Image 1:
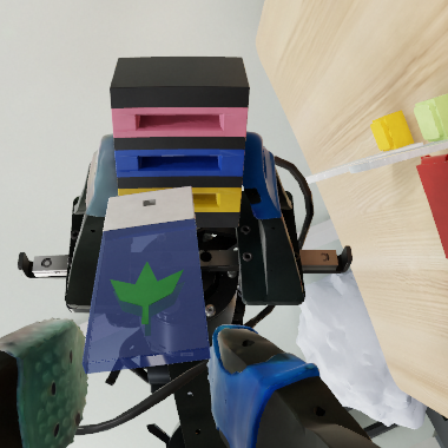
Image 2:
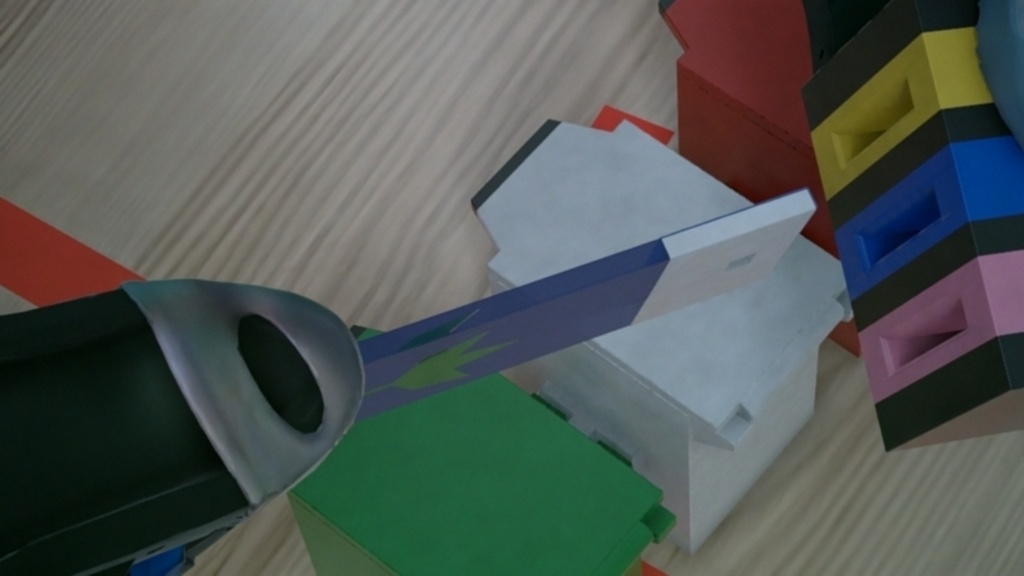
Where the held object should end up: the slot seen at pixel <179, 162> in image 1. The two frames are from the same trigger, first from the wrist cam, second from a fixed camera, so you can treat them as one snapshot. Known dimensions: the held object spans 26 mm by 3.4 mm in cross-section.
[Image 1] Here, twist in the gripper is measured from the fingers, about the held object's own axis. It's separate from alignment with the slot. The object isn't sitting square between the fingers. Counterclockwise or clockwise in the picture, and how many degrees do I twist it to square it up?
Clockwise, 7°
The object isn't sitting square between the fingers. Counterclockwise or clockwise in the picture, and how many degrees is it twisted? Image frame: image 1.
Counterclockwise, 7°
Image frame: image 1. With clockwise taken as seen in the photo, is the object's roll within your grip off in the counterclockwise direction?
Yes
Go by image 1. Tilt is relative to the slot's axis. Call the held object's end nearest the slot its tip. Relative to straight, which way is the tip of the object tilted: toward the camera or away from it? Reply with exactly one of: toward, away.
away
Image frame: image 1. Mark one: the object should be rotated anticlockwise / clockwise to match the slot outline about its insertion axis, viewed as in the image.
clockwise
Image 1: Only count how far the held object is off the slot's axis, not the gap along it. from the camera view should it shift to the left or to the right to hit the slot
to the right
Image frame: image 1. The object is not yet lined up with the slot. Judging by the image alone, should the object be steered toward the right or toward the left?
Toward the right
